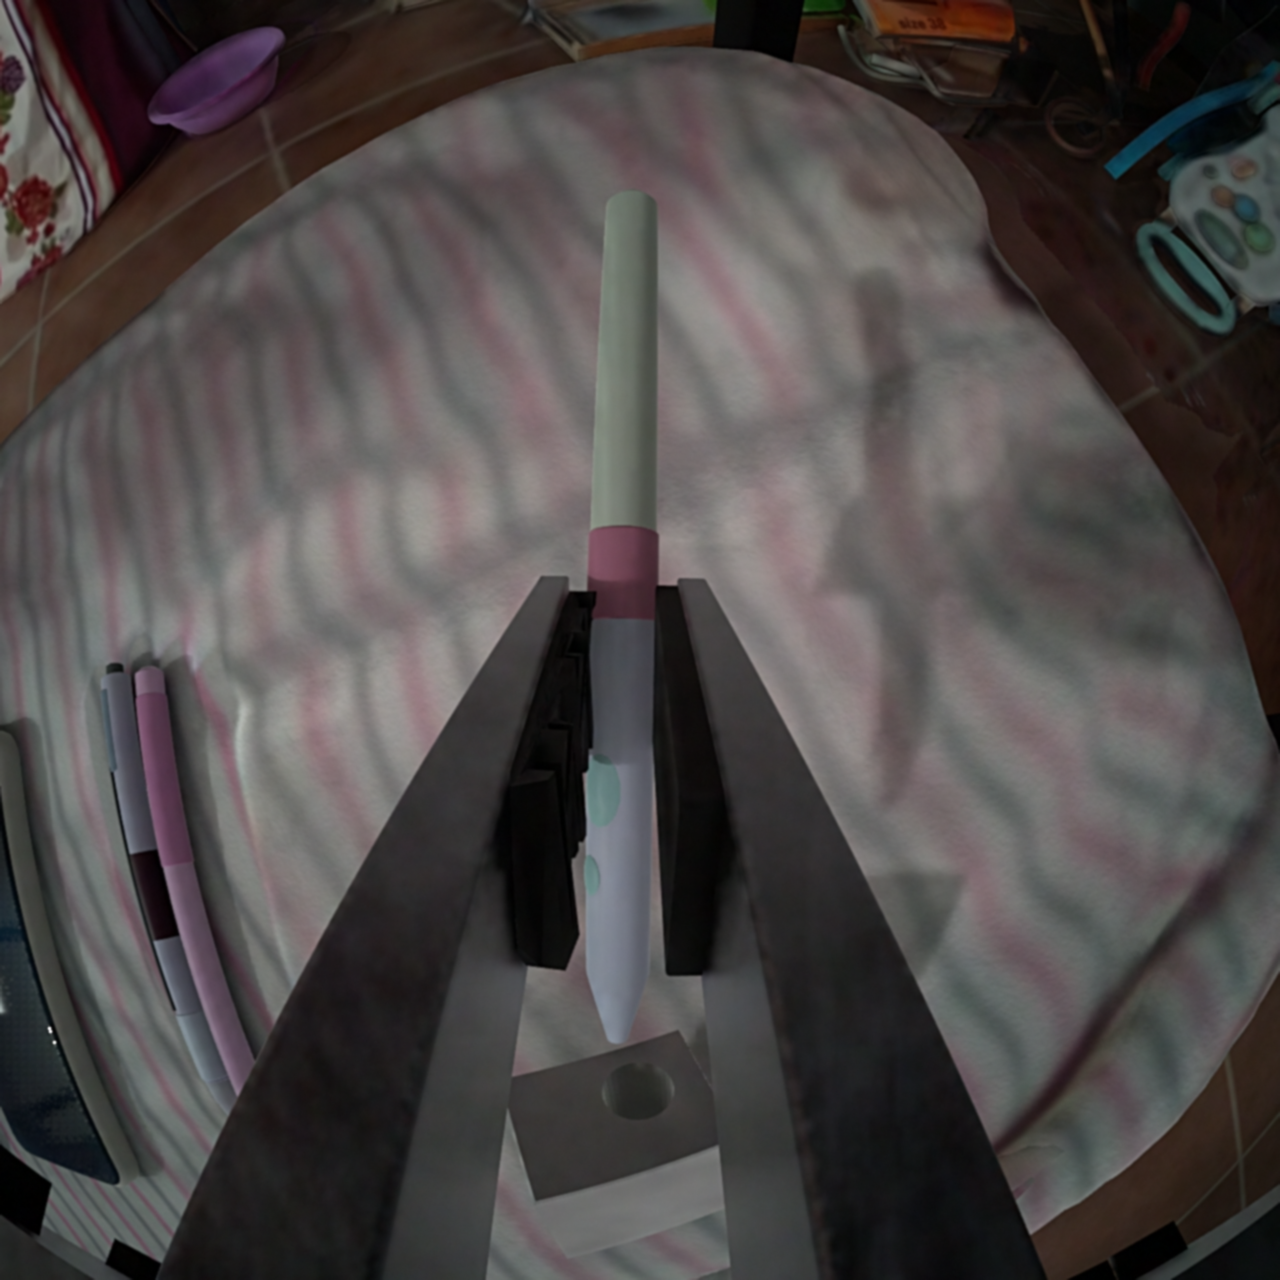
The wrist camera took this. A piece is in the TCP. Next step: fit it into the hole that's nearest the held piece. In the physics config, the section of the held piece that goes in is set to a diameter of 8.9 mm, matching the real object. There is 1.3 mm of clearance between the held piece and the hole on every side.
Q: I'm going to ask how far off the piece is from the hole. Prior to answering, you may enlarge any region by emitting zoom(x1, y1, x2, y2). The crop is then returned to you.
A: zoom(460, 880, 780, 1200)
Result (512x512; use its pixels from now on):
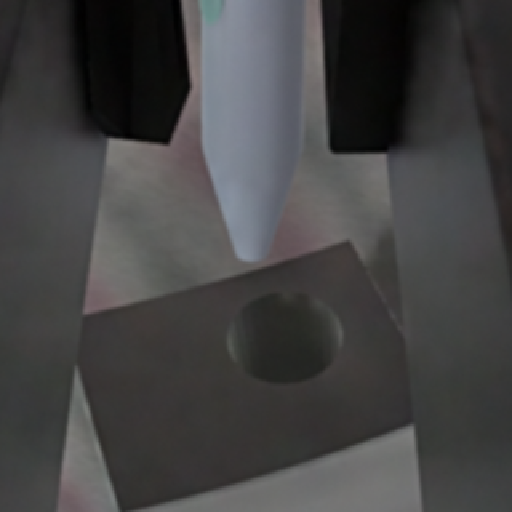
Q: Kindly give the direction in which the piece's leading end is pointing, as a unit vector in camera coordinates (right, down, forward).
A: [-0.02, 1.00, -0.04]
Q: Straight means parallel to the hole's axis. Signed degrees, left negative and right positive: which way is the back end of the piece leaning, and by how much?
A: +6°
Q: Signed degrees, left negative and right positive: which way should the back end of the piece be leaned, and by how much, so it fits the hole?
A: -6°
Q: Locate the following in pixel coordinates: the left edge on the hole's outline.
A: (227, 343)
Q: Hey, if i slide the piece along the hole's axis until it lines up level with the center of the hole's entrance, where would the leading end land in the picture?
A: (262, 320)
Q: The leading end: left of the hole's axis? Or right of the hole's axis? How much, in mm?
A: Left, 2.0 mm
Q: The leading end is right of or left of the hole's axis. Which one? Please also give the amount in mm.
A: Left, 2.0 mm
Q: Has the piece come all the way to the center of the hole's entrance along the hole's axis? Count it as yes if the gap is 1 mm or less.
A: No
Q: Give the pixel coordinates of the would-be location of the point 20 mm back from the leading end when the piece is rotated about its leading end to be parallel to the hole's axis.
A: (232, 119)
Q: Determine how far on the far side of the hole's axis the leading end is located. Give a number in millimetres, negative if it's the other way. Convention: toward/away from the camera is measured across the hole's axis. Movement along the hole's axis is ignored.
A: 2.4
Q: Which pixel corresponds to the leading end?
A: (252, 253)
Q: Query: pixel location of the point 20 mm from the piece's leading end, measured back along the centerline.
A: (253, 68)
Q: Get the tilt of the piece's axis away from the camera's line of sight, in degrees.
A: 56 degrees
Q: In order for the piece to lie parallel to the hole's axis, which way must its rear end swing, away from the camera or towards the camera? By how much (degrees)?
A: Towards, 21 degrees
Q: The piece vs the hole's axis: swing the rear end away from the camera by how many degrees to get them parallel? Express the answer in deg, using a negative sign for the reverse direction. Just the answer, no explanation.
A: -21
